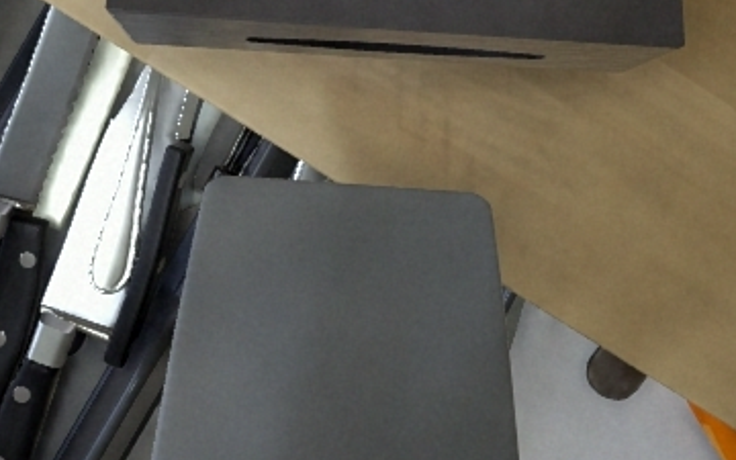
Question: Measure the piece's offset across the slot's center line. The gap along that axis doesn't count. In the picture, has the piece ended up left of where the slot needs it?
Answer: Yes

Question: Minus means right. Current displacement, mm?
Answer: 8 mm

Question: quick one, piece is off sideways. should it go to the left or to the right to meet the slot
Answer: to the right

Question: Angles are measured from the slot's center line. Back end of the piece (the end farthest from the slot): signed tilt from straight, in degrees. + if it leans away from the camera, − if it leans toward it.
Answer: -23°

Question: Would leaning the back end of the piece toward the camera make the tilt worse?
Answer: Yes

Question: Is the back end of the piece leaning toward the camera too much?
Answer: Yes
